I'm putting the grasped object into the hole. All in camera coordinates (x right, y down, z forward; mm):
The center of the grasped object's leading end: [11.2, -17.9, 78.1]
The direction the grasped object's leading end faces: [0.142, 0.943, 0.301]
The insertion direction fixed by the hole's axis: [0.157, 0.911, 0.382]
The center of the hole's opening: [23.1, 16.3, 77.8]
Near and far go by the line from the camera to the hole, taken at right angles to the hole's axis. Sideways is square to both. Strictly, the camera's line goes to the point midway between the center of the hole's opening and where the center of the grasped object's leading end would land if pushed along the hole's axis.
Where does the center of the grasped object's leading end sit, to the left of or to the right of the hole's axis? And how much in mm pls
9.0 mm left

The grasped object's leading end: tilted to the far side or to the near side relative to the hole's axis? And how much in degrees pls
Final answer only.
5.1° to the near side

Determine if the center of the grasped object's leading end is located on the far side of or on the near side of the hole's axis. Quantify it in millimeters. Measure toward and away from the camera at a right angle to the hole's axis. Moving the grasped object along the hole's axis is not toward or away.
12.1 mm to the far side
